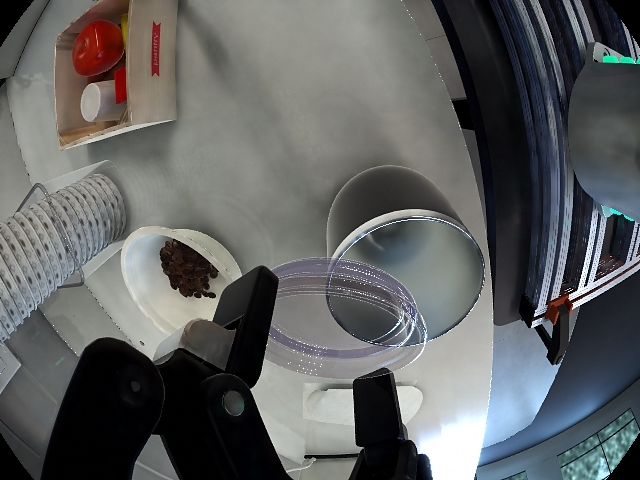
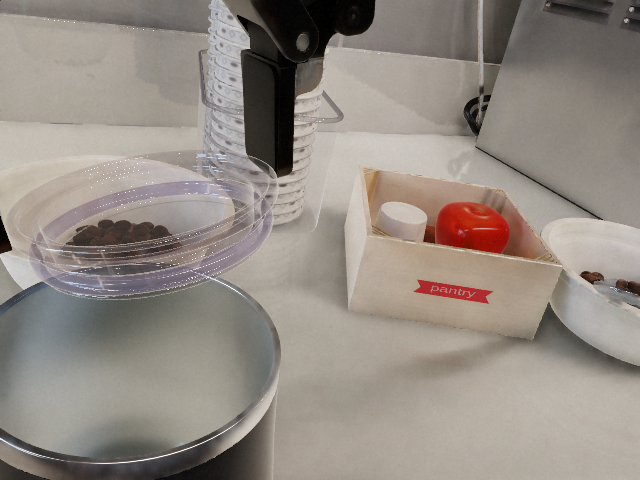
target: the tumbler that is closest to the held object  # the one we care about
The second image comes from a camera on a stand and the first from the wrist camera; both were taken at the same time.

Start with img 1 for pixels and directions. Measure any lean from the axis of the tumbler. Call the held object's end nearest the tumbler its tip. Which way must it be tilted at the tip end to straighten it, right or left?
left
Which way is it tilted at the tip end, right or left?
right
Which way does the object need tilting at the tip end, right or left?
Left
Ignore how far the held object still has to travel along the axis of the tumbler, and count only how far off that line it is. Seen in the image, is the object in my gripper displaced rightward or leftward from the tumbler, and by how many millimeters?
Leftward, 35.1 mm
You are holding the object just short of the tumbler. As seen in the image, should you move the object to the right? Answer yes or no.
Yes
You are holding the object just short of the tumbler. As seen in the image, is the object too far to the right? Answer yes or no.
No
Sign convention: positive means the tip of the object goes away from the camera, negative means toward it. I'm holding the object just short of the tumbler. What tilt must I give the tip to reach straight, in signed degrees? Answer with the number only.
13
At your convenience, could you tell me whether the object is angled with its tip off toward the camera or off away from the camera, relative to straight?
Toward
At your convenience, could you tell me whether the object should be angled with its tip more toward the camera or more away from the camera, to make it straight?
Away
